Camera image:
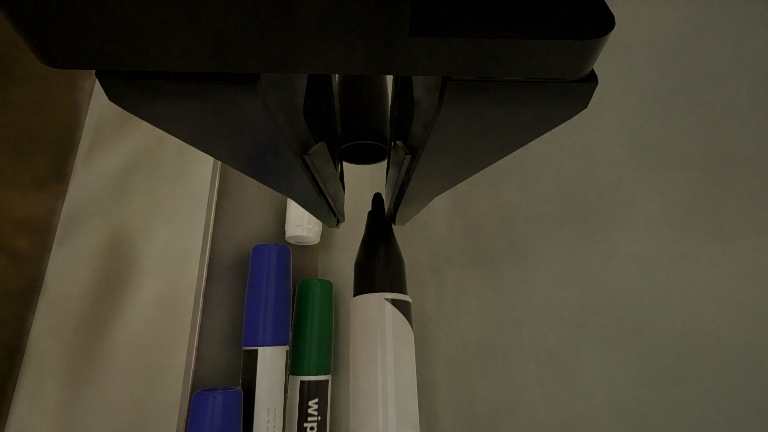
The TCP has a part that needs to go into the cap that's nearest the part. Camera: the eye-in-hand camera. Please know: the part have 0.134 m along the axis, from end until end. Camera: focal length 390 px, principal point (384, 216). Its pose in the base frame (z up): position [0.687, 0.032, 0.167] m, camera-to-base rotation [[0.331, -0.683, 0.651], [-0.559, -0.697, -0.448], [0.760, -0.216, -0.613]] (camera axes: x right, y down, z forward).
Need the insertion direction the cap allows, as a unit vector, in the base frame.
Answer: [0.84, 0.54, 0.00]
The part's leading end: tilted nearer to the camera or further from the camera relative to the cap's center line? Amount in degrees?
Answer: 7° further
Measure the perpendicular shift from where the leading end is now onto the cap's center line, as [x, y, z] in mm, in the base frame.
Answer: [-2.7, 4.3, -1.1]
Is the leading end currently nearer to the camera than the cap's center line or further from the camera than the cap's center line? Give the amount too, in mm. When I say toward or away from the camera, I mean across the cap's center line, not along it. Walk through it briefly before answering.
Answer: Leading end at (377, 191), cap at (363, 153)
Gap along the axis ≈ 11.9 mm
Pushed straight in, it lands at (377, 157)
Its miss has a component of 4.3 px further from the camera
Scale that way ≈ 1.41 px/mm
Offset = 4.3 / 1.41 = 3.0 mm
Answer: 3.0 mm further
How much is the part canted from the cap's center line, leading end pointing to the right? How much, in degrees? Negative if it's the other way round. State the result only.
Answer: 0
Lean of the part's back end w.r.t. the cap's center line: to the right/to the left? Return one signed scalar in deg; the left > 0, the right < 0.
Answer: 0
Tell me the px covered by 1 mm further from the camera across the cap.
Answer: 1.4
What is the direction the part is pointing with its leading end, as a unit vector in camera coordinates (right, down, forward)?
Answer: [-0.03, -0.91, 0.42]
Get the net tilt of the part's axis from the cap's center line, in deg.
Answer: 7
